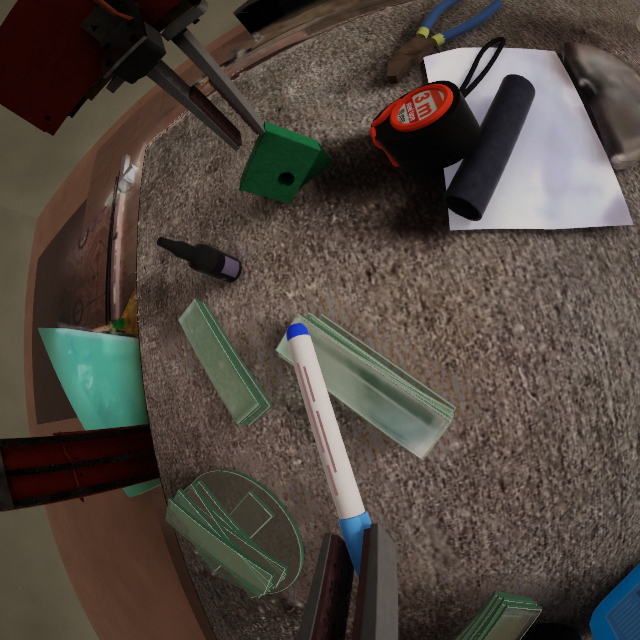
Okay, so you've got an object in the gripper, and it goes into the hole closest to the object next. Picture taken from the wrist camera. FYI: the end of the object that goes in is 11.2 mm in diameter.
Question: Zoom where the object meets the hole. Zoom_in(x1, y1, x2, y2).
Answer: zoom_in(100, 80, 480, 460)
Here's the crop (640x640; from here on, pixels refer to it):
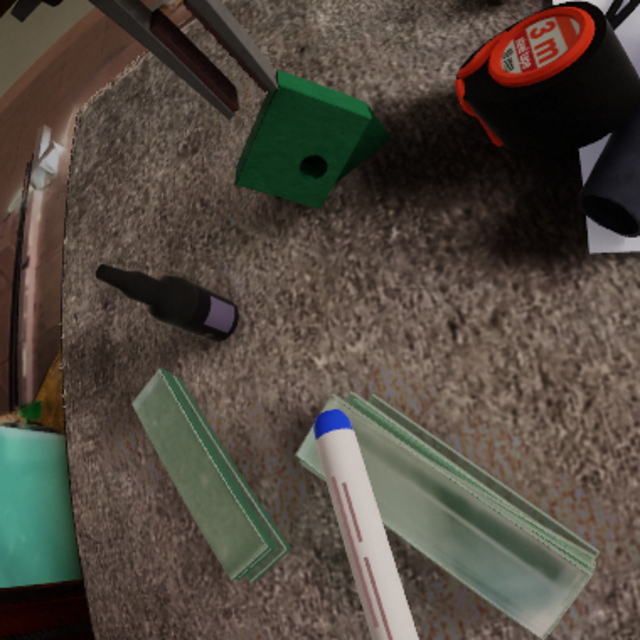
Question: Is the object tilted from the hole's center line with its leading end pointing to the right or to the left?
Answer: left
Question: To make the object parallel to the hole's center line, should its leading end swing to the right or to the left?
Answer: right
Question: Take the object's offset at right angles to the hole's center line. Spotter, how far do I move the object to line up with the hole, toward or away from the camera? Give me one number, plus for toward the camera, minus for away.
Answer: -3.6 mm
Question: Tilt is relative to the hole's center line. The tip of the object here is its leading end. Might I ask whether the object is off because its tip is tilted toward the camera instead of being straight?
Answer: Yes
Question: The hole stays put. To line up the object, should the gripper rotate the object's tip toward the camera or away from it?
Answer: Rotate the tip 9° away from the camera.
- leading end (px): (327, 411)
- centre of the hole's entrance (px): (313, 167)
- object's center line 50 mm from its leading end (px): (376, 578)
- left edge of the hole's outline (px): (299, 169)
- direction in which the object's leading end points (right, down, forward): [-0.28, -0.86, 0.42]
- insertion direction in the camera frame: [-0.15, -0.82, 0.56]
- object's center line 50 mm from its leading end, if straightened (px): (350, 577)
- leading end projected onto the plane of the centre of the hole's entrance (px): (299, 162)
